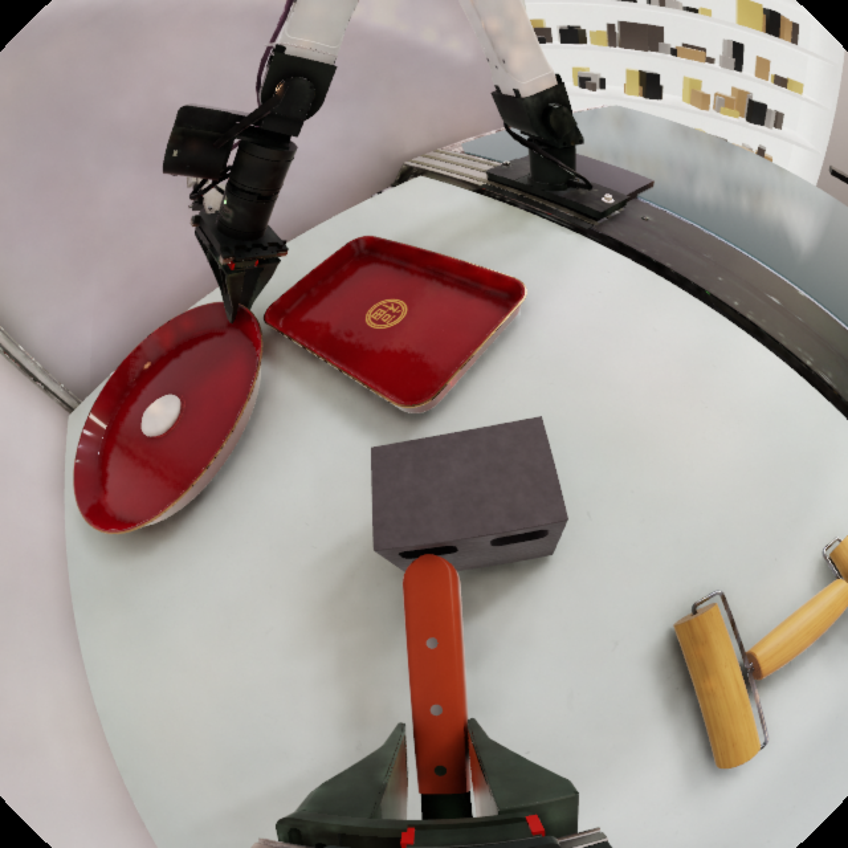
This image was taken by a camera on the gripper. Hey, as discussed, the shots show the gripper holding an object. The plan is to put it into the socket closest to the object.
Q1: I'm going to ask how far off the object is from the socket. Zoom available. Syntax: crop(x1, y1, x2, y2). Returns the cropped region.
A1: crop(320, 480, 570, 730)
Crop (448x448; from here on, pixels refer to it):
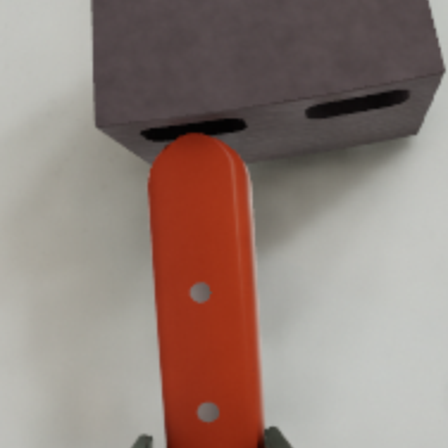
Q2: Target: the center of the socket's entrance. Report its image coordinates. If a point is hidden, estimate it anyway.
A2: [194, 130]
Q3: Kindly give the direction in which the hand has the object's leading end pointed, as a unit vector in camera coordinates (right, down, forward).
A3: [-0.05, -0.78, 0.62]
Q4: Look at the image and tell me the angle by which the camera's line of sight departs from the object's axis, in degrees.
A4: 71.2°
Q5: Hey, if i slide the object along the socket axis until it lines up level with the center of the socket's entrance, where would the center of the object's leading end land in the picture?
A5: [195, 128]
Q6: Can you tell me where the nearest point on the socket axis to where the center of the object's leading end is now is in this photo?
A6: [195, 143]
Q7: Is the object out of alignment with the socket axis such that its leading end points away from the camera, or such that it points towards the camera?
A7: away
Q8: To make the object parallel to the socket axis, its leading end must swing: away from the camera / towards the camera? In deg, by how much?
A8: towards, 5.7°
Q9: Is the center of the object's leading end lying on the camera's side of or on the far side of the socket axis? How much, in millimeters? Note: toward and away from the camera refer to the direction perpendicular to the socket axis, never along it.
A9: Can't tell exactly from this view: somewhere between 12.0 mm to the camera's side and 0.0 mm. I'd look again from closer, or from another side.
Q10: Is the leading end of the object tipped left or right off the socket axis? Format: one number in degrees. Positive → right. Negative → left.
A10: 1.4
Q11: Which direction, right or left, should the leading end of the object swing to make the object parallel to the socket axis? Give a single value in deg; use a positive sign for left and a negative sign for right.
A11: 1.4
